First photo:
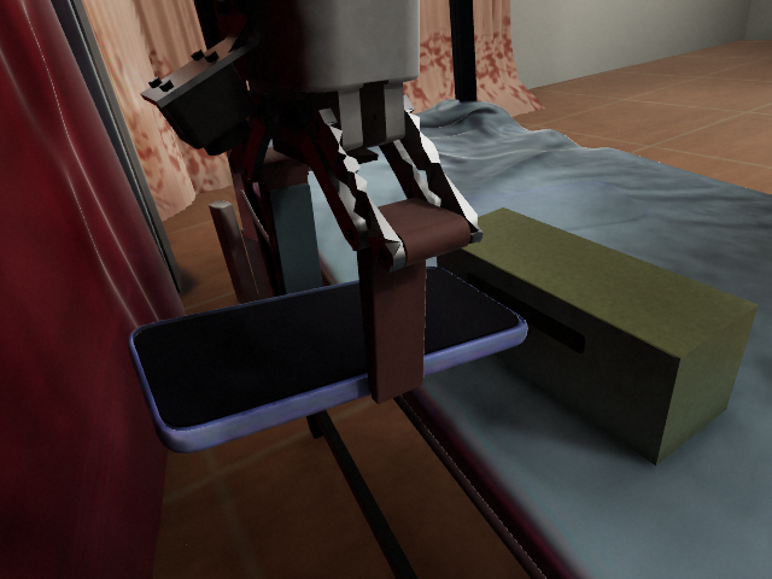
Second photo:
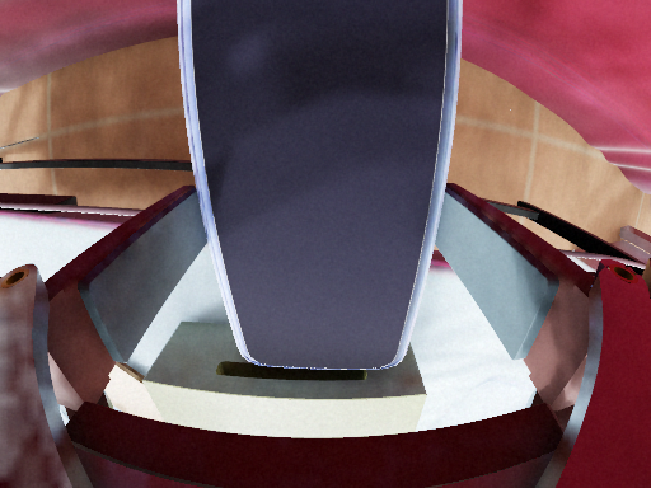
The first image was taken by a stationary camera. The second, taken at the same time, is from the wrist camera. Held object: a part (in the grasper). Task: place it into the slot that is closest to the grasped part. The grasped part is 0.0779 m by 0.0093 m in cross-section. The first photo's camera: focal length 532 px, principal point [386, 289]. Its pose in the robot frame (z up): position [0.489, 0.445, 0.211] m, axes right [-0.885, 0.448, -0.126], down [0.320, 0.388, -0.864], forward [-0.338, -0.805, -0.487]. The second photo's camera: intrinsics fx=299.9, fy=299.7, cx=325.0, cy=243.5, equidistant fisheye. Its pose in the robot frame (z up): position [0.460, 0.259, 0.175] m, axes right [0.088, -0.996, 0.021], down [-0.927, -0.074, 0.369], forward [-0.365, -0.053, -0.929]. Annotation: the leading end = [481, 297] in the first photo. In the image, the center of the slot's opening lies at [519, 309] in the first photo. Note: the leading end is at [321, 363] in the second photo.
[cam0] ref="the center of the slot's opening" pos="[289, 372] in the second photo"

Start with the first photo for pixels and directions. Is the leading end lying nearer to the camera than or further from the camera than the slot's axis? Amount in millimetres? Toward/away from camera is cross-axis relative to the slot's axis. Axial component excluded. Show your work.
The first photo: leading end at [481, 297], slot at [519, 309]
The second photo: leading end at [321, 363], slot at [289, 372]
Let g be the gap along the axis, d the offset away from the first photo's camera, and s the offset downward in the first photo
s ≈ -13.7 mm
In the first photo it looks 14.0 mm out along the axis: 0.8 g + 0.6 d + 0.02 s = 14.0
In the second photo it looks 16.2 mm across the axis (right is positive): 0.86 d - 0.51 s = 16.2
Solving: g = 9.8 mm, d = 10.7 mm
Answer: Further, 10.7 mm
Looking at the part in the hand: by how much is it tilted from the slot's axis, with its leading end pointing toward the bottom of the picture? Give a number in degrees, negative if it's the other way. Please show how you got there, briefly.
Leading end at [481, 297]
50 mm back along its center line: [399, 319]
If it were straight, that would be at [401, 336]
The difference has a component of 15.6 px toward the top of the picture
At about 2.13 px/mm, that's 15.6 / 2.13 = 7.3 mm
Its back end leans asin(7.3 / 50) = 8° that way, so its leading end points toward the bottom of the picture
Answer: 8
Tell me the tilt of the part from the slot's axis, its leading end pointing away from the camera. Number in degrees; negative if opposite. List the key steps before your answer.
Leading end at [481, 297]
50 mm back along its center line: [399, 319]
If it were straight, that would be at [401, 336]
The difference has a component of 5.0 px nearer to the camera
At about 0.89 px/mm, that's 5.0 / 0.89 = 5.6 mm
Its back end leans asin(5.6 / 50) = 6° that way, so its leading end points further from the camera
Answer: 6
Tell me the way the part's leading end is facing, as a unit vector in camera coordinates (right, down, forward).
[0.85, -0.19, 0.50]
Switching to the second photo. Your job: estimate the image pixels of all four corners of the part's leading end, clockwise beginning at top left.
[257, 353], [388, 356], [389, 370], [254, 366]
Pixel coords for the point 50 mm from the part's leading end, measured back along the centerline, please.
[320, 286]
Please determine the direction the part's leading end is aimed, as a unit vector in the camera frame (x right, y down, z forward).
[0.00, 0.85, 0.53]
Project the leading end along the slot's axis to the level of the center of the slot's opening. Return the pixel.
[322, 377]
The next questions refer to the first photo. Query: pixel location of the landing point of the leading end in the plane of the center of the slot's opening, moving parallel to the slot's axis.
[495, 290]
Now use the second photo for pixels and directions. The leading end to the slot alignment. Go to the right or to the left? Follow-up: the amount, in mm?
Left, 16.6 mm
